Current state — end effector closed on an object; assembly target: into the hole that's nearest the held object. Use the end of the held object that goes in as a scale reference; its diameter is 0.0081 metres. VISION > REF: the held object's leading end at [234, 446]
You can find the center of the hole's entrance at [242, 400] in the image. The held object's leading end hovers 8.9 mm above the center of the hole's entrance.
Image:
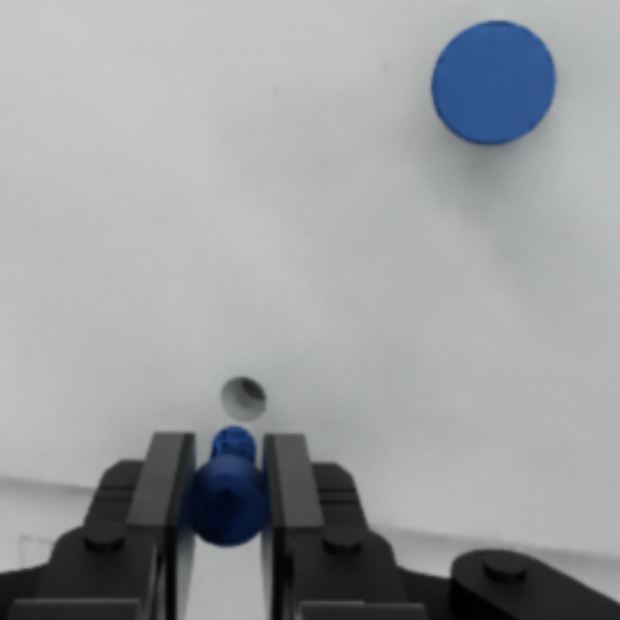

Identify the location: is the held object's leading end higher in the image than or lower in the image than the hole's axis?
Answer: Lower
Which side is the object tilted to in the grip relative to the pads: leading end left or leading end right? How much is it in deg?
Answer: 2 degrees right
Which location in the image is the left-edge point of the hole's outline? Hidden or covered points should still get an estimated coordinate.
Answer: [220, 398]
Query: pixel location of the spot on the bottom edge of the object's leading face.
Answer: [234, 467]
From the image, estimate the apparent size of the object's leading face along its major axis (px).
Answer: 44
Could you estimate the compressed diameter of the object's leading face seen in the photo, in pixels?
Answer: 41
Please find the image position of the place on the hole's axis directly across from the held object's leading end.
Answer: [229, 414]
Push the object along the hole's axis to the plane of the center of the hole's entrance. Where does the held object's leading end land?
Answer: [247, 431]
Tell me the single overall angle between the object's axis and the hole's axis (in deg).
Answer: 14
